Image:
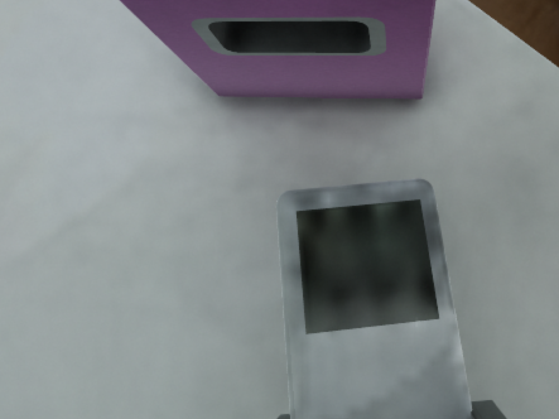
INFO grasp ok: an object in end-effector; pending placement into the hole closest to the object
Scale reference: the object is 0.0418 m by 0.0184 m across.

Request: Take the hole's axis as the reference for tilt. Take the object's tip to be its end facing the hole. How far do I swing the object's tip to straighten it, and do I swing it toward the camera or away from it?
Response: 2.3°, toward the camera
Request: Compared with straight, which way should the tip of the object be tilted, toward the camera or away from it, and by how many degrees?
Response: Toward the camera, 2.3°
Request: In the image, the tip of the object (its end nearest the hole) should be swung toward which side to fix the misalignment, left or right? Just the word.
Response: right
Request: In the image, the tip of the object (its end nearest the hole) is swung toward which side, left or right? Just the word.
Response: left
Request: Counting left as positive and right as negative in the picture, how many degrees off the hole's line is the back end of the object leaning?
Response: -8.7°
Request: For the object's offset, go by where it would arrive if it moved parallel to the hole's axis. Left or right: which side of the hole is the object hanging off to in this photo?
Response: right
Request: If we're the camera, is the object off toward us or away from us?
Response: toward us
